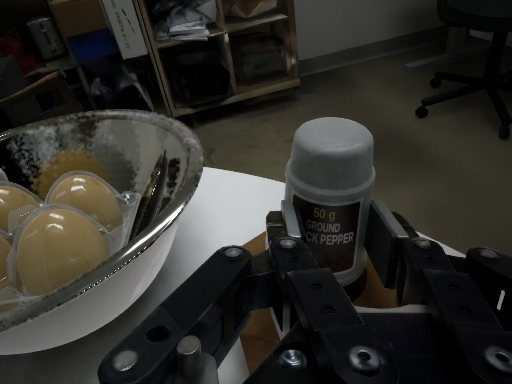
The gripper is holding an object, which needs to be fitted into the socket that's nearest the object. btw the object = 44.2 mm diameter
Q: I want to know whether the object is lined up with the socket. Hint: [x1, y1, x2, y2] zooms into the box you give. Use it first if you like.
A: [190, 30, 490, 330]
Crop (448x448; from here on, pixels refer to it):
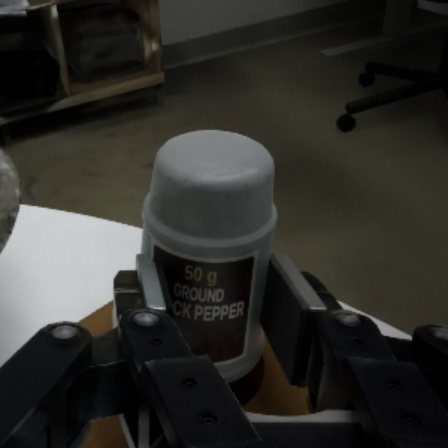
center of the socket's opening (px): (194, 361)
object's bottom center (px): (195, 336)
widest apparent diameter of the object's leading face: 133 px
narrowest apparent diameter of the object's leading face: 94 px
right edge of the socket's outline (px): (264, 361)
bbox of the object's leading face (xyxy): [130, 292, 262, 388]
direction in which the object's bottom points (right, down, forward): [0.03, 0.81, 0.59]
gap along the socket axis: 4.9 mm
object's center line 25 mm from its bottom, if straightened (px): (193, 280)
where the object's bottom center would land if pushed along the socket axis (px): (196, 345)
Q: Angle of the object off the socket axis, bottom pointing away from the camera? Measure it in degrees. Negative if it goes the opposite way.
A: -1
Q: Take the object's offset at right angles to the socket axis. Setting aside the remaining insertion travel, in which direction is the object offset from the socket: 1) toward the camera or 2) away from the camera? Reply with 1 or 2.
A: 2
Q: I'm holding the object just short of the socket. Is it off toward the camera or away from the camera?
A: It's off away from the camera.
